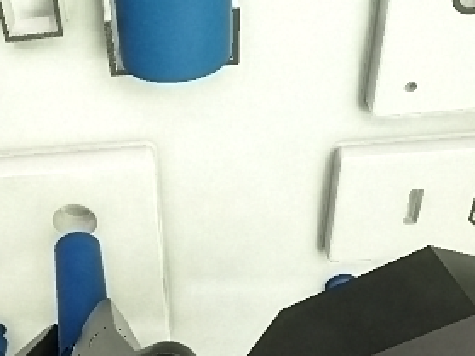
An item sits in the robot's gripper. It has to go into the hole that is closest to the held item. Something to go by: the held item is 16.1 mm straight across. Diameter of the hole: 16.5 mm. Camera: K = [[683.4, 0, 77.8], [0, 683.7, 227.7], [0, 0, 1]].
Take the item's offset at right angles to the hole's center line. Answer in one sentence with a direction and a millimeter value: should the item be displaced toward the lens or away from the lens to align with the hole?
It should be displaced 6 mm away from the lens.

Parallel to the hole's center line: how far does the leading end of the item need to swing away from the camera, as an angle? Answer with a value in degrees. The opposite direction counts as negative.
-1

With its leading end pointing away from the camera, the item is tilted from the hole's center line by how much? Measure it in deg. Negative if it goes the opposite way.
1

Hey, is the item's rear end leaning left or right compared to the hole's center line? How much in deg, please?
7° right

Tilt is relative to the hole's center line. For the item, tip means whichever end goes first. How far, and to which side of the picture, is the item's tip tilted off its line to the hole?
7° to the left

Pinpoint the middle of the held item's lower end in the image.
[77, 248]

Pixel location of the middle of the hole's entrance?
[74, 222]

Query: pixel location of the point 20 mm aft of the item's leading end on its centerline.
[81, 289]

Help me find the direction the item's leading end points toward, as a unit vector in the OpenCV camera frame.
[-0.06, -0.64, 0.76]

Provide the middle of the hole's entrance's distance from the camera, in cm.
25.7 cm

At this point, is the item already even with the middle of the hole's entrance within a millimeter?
no

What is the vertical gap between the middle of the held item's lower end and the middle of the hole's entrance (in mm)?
21

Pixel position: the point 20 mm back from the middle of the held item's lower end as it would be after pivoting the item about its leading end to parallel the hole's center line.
[73, 289]

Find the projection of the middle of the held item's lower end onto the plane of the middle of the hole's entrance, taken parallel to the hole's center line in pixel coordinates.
[81, 210]
